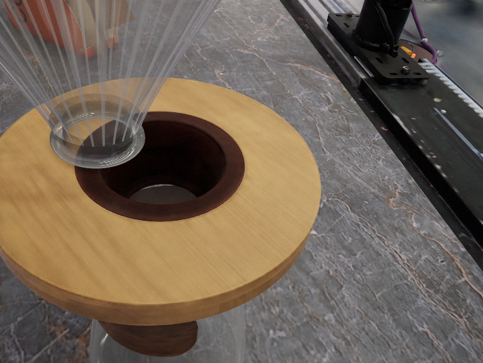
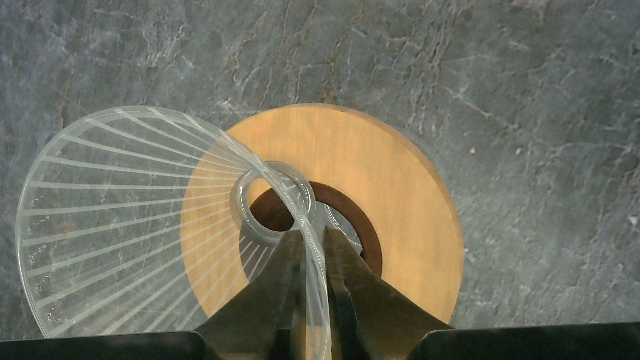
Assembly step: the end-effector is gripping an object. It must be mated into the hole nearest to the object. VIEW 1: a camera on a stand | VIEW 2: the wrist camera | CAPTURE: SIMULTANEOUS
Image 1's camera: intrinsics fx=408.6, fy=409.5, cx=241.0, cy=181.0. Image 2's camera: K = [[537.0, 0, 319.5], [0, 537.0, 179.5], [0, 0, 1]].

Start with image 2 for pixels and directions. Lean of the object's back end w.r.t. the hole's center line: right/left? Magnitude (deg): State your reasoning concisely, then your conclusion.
Leading end at (276, 200)
50 mm back along its center line: (213, 247)
If it were straight, that would be at (210, 241)
The difference has a component of 2.4 px right
At about 2.82 px/mm, that's 2.4 / 2.82 = 0.9 mm
Its back end leans asin(0.9 / 50) = 1° that way, so its leading end points left
Final answer: Right, 1°
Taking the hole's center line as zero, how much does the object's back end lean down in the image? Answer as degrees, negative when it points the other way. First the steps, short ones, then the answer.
Leading end at (276, 200)
50 mm back along its center line: (213, 247)
If it were straight, that would be at (210, 241)
The difference has a component of 5.8 px down in the image
At about 3.02 px/mm, that's 5.8 / 3.02 = 1.9 mm
Its back end leans asin(1.9 / 50) = 2° that way, so its leading end points up in the image
Final answer: 2
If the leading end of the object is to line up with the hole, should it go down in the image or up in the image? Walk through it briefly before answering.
Leading end at (276, 200), hole at (307, 255)
Gap along the axis ≈ 1.3 mm
Pushed straight in, it lands at (278, 200)
Its miss has a component of 52.1 px up in the image
Scale that way ≈ 2.37 px/mm
Offset = 52.1 / 2.37 = 22.0 mm
Final answer: Down
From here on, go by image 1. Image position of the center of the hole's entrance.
(162, 158)
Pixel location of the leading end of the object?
(99, 139)
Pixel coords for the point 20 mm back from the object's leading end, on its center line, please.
(94, 93)
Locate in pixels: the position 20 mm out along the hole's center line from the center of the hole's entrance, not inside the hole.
(162, 113)
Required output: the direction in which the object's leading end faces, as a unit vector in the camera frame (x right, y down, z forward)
[-0.16, 0.71, 0.68]
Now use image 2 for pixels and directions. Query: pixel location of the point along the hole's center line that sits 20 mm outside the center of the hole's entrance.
(287, 274)
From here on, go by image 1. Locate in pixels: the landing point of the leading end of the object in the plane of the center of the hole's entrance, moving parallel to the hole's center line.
(99, 142)
